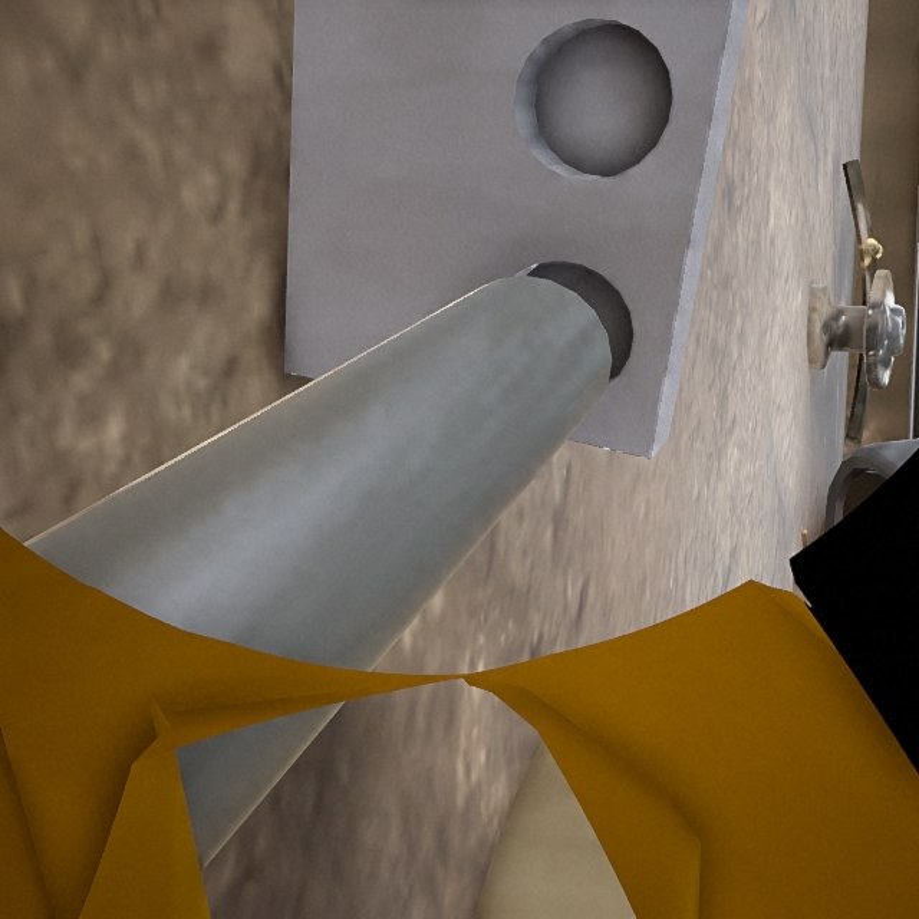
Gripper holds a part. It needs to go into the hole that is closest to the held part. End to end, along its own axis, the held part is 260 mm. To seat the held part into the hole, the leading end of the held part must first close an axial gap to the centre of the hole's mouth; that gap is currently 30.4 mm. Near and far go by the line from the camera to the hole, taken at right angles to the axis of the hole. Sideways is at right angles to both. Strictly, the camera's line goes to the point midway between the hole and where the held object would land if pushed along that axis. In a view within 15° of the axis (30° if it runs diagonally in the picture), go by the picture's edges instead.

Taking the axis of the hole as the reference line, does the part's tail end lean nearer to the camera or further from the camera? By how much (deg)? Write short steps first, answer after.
Leading end at (529, 353)
50 mm back along its center line: (389, 467)
If it were straight, that would be at (374, 446)
The difference has a component of 1.7 px nearer to the camera
At about 7.29 px/mm, that's 1.7 / 7.29 = 0.2 mm
Its tail end leans asin(0.2 / 50) = 0° that way
Answer: 0°
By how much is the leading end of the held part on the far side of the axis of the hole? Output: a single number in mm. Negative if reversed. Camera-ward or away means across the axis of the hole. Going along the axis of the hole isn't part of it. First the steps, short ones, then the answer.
Leading end at (529, 353), hole at (559, 331)
Gap along the axis ≈ 30.4 mm
Pushed straight in, it lands at (586, 319)
Its miss has a component of 29.6 px nearer to the camera
Scale that way ≈ 5.11 px/mm
Offset = 29.6 / 5.11 = 5.8 mm
Answer: -5.8
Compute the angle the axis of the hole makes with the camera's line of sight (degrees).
22°
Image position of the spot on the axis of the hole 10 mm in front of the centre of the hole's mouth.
(541, 342)
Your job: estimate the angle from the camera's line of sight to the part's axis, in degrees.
24°
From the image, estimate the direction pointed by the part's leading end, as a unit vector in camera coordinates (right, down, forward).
[0.38, -0.35, 0.86]
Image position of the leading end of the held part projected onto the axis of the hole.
(498, 367)
